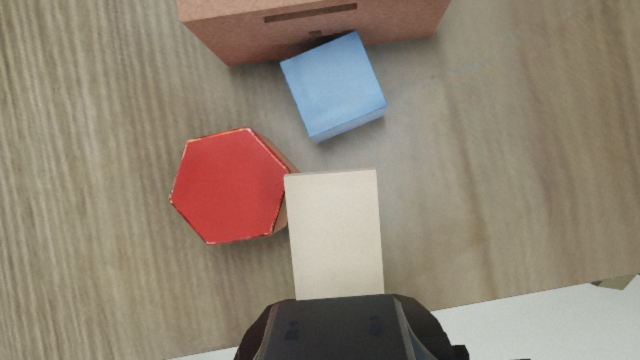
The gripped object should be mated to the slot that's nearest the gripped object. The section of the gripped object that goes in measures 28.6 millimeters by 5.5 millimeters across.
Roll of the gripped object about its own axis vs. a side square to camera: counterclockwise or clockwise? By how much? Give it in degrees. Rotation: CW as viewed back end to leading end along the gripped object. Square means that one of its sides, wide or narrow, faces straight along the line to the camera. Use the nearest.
Counterclockwise, 2°
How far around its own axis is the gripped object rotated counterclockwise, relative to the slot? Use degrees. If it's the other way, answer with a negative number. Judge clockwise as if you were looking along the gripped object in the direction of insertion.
0
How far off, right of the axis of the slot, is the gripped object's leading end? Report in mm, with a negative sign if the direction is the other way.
-0.5
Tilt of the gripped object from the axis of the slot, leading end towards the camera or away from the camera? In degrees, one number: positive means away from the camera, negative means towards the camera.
-18
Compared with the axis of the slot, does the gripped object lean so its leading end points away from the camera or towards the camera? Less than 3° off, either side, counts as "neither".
Towards
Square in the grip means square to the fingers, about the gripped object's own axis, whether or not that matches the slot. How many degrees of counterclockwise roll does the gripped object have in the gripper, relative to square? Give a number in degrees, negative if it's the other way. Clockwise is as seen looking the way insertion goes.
0
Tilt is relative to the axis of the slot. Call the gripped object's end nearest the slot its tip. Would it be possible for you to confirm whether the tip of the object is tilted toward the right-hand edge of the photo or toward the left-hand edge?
It is tilted toward the right-hand edge.
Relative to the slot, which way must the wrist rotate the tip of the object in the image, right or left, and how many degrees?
Left, 2 degrees
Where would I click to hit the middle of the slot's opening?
[309, 13]
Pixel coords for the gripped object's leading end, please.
[329, 171]
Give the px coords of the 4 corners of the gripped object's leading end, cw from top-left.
[284, 173], [375, 166], [376, 169], [283, 177]
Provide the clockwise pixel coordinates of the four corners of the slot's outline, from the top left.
[261, 17], [357, 2], [357, 9], [264, 23]
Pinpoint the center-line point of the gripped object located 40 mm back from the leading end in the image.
[340, 287]
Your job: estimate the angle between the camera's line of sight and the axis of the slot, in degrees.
72°
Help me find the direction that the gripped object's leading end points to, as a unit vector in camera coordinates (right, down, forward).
[-0.09, -0.95, -0.29]
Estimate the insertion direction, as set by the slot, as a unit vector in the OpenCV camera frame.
[-0.13, -0.99, 0.02]
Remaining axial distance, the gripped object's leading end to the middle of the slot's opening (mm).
49.6 mm
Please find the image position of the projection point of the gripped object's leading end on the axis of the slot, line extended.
[331, 171]
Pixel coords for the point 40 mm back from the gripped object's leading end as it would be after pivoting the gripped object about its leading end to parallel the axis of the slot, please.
[346, 300]
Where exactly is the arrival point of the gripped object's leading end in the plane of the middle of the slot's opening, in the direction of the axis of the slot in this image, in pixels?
[308, 13]
